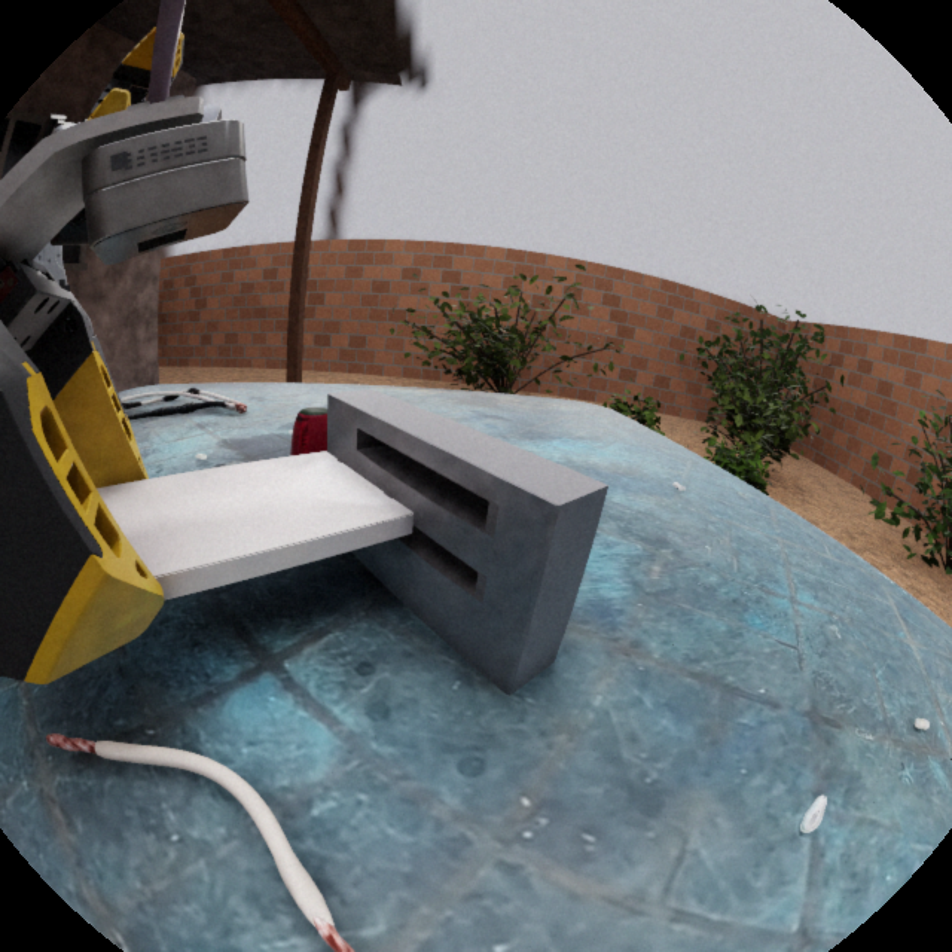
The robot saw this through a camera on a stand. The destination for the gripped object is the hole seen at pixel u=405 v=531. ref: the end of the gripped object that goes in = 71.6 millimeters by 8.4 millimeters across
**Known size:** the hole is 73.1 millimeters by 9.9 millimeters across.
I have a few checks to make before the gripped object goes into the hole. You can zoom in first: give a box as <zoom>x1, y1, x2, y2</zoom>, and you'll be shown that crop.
<zoom>120, 330, 600, 810</zoom>
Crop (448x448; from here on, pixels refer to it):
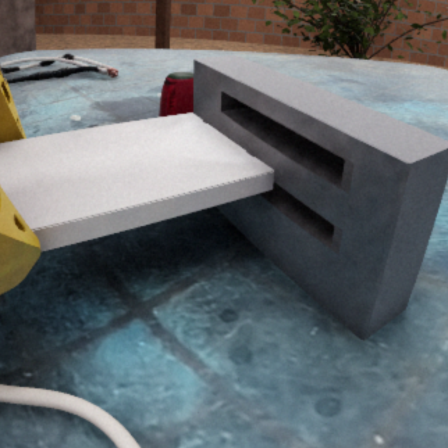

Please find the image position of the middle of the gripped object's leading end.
[227, 144]

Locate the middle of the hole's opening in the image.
[266, 188]

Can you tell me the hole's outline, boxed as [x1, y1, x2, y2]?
[220, 145, 334, 244]

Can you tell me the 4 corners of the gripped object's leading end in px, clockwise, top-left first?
[192, 112], [277, 169], [275, 188], [192, 126]

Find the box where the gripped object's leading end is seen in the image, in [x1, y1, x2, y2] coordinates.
[192, 112, 277, 188]

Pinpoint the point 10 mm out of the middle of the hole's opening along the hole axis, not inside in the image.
[243, 194]

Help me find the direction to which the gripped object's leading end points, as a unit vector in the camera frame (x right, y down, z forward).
[0.71, -0.15, 0.69]

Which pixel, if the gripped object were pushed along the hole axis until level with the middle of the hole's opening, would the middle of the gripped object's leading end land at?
[227, 144]

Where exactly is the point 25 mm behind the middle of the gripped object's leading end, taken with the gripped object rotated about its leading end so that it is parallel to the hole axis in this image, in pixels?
[173, 156]

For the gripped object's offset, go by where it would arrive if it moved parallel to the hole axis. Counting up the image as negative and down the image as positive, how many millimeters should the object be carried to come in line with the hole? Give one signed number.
+21 mm

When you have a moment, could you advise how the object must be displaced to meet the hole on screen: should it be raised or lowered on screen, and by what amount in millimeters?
Lowered, 21 mm

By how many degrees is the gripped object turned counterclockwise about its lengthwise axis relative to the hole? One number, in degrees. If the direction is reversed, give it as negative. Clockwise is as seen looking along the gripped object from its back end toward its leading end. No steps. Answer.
1

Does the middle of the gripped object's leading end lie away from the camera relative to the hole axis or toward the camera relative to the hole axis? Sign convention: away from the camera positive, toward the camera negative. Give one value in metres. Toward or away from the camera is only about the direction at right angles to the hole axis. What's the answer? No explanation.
0.023

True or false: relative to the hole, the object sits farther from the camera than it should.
True
